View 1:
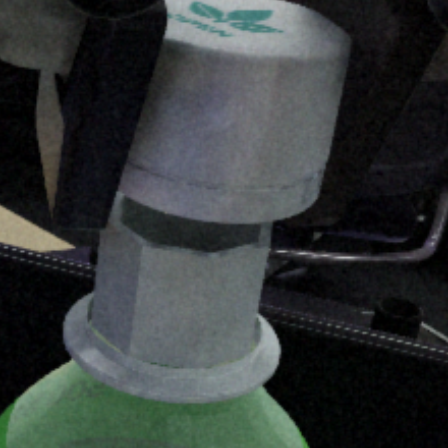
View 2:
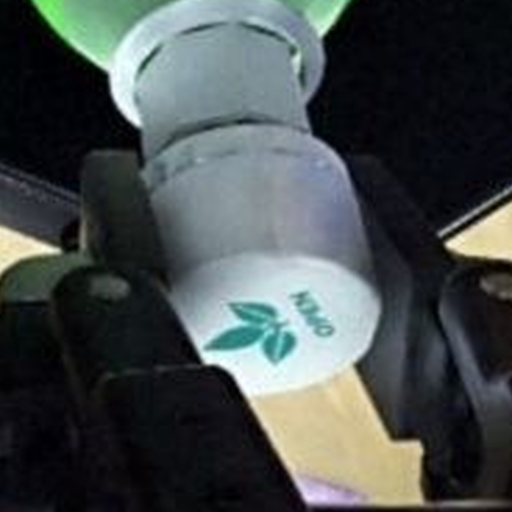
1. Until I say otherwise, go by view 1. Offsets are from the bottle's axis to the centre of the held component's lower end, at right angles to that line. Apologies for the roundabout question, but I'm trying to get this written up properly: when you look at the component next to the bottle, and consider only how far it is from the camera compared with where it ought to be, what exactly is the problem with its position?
It's too close to the camera
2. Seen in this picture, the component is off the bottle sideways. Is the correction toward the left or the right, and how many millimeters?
Toward the left, 1.7 mm
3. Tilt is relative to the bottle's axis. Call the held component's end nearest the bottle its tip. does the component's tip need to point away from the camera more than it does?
no
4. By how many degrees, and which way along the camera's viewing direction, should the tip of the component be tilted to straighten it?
2° toward the camera
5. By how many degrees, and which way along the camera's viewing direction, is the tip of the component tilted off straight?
2° away from the camera
